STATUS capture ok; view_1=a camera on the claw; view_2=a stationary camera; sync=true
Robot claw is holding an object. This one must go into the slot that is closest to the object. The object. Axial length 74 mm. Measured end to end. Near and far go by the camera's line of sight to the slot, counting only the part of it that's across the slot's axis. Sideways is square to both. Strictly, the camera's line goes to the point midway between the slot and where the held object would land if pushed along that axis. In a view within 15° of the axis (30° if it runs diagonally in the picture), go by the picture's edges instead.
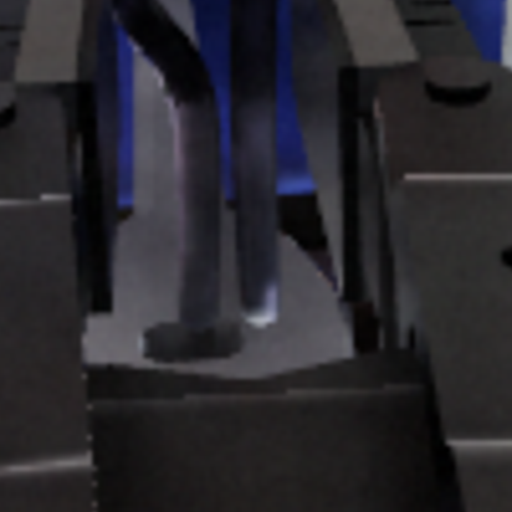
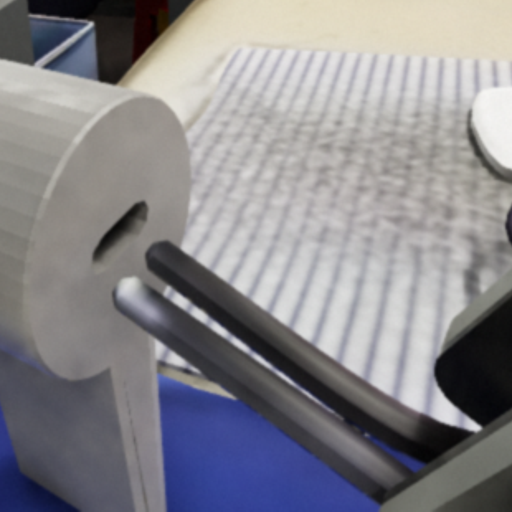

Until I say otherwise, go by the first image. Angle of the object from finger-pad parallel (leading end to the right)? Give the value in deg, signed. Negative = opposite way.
-2
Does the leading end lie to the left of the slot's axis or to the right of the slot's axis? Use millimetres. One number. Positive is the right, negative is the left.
4.3
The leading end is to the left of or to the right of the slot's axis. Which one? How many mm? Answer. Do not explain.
Right, 4.3 mm
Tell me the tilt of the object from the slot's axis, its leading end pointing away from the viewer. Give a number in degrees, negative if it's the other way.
-20
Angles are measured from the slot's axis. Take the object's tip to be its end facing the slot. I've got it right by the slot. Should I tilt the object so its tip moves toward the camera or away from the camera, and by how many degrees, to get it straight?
Tip away from the camera, 20°
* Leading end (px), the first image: (228, 323)
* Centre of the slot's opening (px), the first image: (192, 340)
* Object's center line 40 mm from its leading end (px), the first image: (230, 38)
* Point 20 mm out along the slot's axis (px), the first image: (190, 259)
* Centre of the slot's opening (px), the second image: (121, 236)
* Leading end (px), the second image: (133, 266)
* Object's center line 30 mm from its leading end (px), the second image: (367, 441)
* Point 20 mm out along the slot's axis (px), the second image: (269, 291)
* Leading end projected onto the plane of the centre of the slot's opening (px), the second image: (101, 253)
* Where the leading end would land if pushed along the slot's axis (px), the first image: (228, 340)
